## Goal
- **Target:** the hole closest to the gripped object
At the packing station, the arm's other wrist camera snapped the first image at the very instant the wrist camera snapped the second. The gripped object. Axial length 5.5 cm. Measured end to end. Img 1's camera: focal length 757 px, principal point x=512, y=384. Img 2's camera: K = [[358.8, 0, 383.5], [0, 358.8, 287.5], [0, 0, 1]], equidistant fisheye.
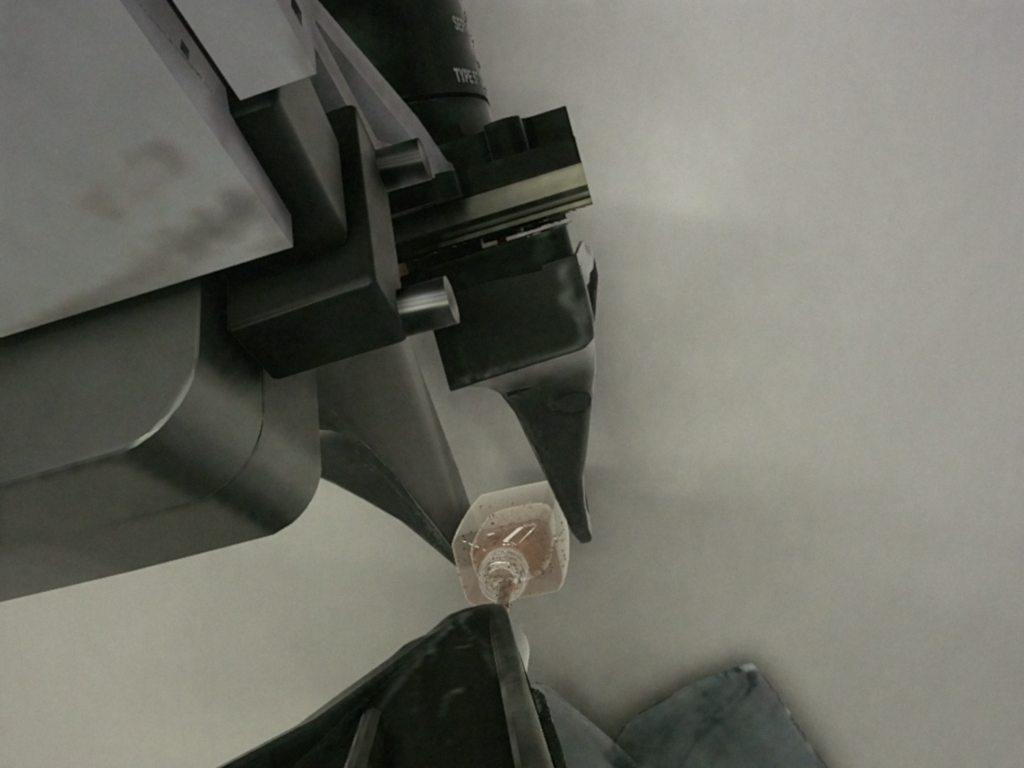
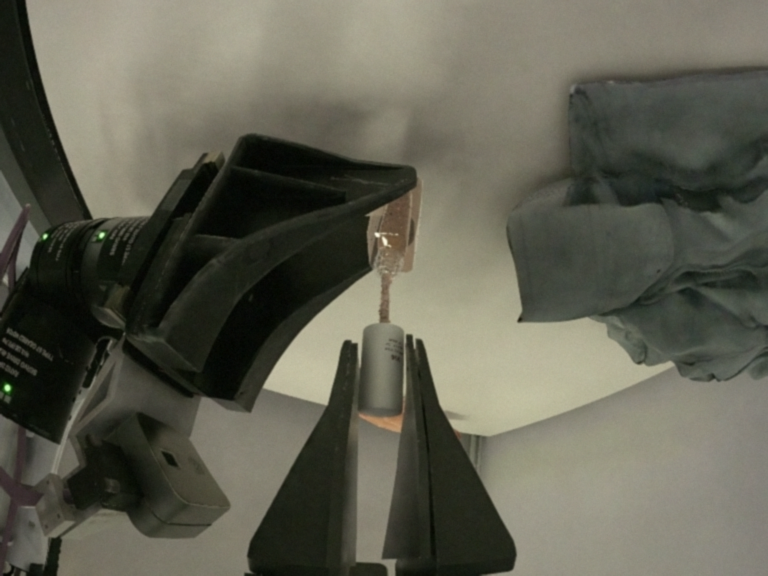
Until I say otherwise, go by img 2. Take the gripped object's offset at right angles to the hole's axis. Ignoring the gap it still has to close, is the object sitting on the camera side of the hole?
Yes

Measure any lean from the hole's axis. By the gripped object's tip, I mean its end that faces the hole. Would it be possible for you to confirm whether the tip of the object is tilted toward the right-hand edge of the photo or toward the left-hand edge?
It is tilted toward the left-hand edge.

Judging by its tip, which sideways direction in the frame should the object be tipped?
Right
